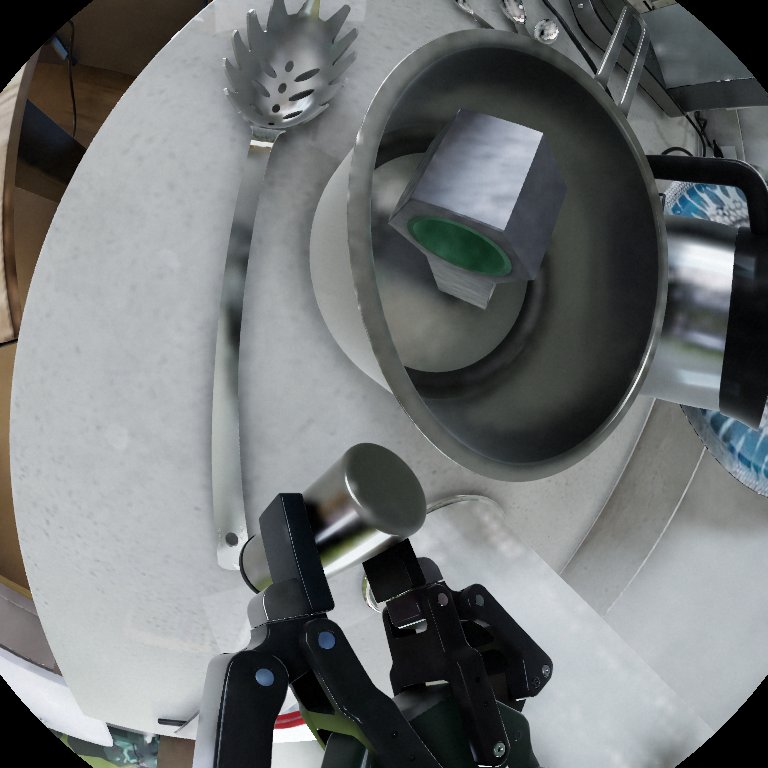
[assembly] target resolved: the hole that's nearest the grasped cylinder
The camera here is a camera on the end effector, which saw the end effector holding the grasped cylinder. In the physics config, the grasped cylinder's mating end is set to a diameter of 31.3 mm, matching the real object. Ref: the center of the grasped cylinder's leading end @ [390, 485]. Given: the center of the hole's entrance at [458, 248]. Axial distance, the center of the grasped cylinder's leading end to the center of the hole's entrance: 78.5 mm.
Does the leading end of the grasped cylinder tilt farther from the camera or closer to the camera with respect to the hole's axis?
closer
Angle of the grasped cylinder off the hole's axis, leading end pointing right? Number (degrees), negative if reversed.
19
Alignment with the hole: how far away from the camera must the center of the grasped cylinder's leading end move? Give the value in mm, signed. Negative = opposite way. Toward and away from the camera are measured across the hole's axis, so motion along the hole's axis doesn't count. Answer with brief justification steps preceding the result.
Leading end at [390, 485], hole at [458, 248]
Gap along the axis ≈ 78.5 mm
Pushed straight in, it lands at [506, 237]
Its miss has a component of 29.8 px closer to the camera
Scale that way ≈ 1.2 px/mm
Offset = 29.8 / 1.2 = 24.8 mm
So: 24.8
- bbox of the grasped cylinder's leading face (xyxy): [344, 440, 429, 534]
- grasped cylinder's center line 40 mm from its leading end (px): [318, 536]
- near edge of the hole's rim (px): [464, 228]
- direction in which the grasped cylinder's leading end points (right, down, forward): [0.63, -0.65, -0.43]
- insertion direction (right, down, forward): [0.42, -0.90, -0.10]
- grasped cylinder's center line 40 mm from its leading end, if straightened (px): [337, 580]
